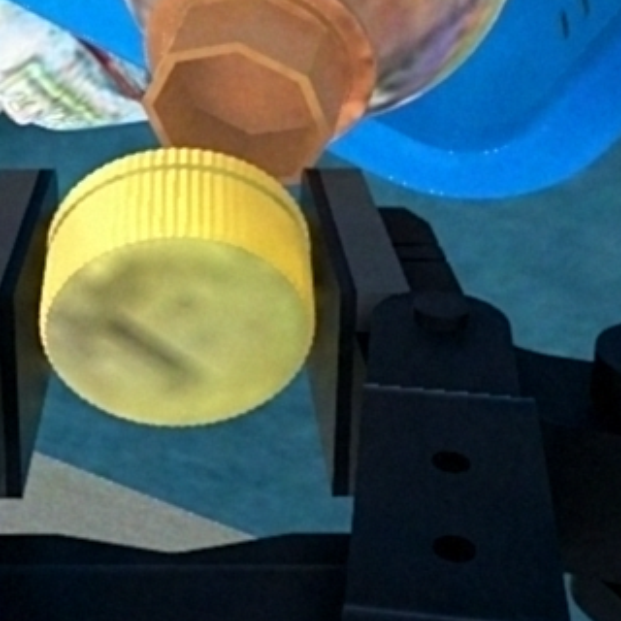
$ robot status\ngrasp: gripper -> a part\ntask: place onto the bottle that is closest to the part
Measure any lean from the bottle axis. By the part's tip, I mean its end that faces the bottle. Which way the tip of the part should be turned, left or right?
It should be turned to the right.
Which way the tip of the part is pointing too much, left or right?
It points too much to the left.
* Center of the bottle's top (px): [234, 120]
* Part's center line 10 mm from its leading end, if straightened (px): [154, 316]
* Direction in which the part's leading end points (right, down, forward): [-0.01, -0.58, 0.82]
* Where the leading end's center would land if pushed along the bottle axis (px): [226, 128]
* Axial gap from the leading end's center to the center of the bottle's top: 22.3 mm
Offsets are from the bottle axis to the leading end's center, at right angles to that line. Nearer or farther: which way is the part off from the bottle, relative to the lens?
Farther
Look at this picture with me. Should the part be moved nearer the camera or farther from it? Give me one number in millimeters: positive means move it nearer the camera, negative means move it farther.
+1.9 mm
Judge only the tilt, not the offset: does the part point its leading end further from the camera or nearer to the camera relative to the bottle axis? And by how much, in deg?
9 deg further
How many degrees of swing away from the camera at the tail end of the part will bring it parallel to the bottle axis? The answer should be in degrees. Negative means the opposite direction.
9
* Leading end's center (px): [179, 251]
